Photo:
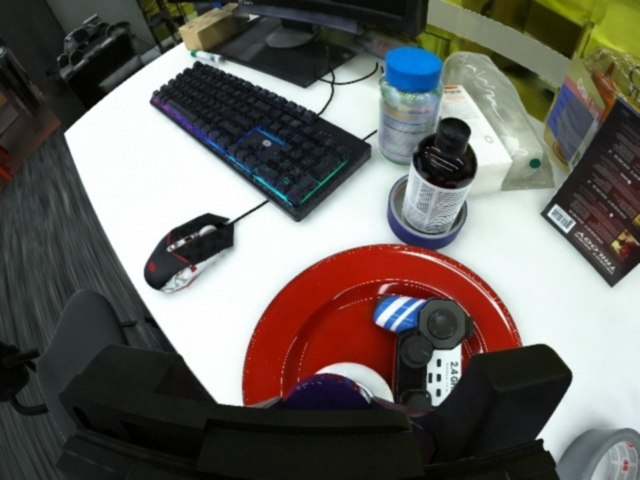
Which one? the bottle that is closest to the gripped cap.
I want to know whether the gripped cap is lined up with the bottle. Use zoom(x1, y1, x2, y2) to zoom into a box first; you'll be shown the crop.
zoom(240, 310, 410, 480)
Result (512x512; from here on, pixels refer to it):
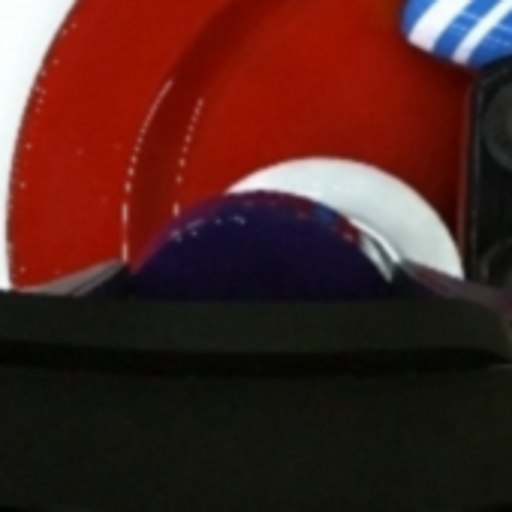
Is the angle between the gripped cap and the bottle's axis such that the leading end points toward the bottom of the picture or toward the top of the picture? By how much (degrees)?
Unclear from this view: probably between 47 deg up and 11 deg up. A closer look or another angle would help.
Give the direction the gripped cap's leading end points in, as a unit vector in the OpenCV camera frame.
[0.02, 0.18, 0.98]
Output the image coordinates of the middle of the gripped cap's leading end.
x=259, y=313
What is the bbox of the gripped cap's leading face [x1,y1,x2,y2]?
[126, 190, 392, 424]
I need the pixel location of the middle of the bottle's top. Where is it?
x=314, y=305
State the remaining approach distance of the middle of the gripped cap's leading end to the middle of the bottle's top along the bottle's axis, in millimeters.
Unclear when looking along the axis: probably 9 to 28 mm. A side view would settle it.
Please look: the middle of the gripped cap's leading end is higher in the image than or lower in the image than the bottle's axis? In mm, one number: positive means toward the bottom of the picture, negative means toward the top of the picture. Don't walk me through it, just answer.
0.5
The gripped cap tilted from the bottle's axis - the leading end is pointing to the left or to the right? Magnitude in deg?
Can't tell exactly from this view: somewhere between 34 deg left and 2 deg right. I'd look again from closer, or from another side.
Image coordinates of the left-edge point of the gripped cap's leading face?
x=125, y=314
